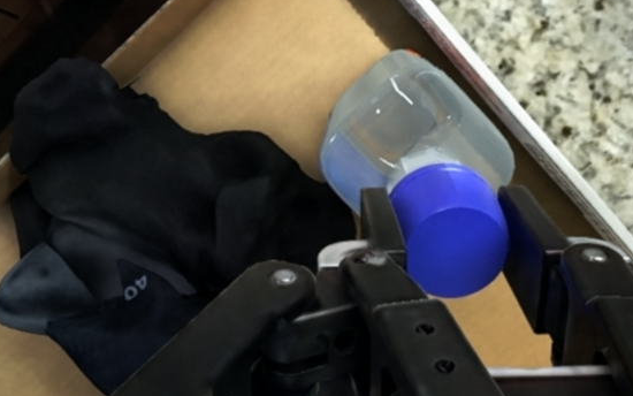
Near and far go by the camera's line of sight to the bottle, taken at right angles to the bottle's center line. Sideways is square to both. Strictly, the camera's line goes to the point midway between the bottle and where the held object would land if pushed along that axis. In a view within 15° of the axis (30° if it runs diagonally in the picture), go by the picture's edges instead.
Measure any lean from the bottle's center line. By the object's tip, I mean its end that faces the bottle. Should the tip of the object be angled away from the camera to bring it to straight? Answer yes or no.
yes

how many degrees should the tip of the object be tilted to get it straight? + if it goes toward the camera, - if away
-9°

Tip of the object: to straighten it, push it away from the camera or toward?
Away
